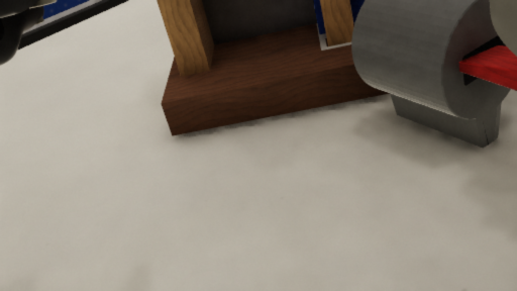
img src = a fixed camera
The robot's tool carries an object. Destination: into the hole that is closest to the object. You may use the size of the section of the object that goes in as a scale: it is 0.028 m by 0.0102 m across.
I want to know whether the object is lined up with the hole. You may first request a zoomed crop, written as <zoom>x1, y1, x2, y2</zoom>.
<zoom>397, 0, 517, 120</zoom>
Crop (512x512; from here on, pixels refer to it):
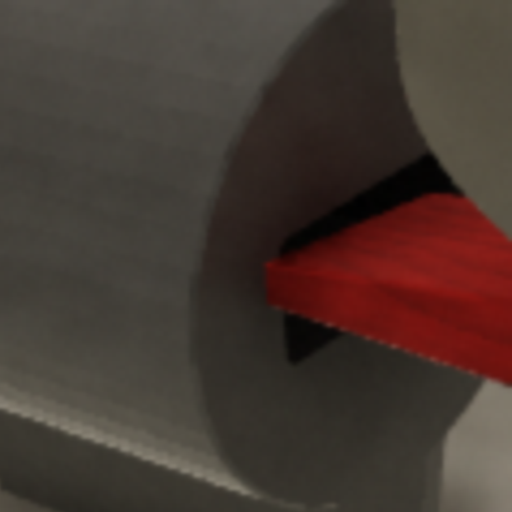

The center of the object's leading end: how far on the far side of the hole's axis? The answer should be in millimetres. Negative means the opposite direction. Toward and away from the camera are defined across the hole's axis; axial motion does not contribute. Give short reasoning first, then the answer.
Leading end at (346,247), hole at (382,245)
Gap along the axis ≈ 0.6 mm
Pushed straight in, it lands at (342,246)
Its miss has a component of 38.2 px to the near side
Scale that way ≈ 5.41 px/mm
Offset = 38.2 / 5.41 = 7.1 mm
Final answer: -7.1

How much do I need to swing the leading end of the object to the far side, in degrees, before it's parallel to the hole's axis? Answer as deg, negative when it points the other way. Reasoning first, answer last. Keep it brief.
If it were straight, the object would be seen about 55° from end-on
It's seen about 54° from end-on
Its tail end leans 55 - 54 = 1° to the near side, so its leading end points to the far side
Final answer: -1

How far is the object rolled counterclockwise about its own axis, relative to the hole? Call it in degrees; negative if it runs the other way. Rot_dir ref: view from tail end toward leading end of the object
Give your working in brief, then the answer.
Across its leading end, its midline runs from (346,270) to (347,224)
Matched to the hole, that would run from (348,269) to (345,225)
So it's rolled about 8° clockwise
Final answer: -8
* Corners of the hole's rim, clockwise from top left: (278,243), (476,123), (480,247), (287,369)
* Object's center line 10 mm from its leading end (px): (423,264)
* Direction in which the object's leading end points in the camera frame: [-0.56, -0.29, 0.78]
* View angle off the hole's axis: 55 degrees
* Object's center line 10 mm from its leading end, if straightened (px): (423,267)
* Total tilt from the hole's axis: 2 degrees
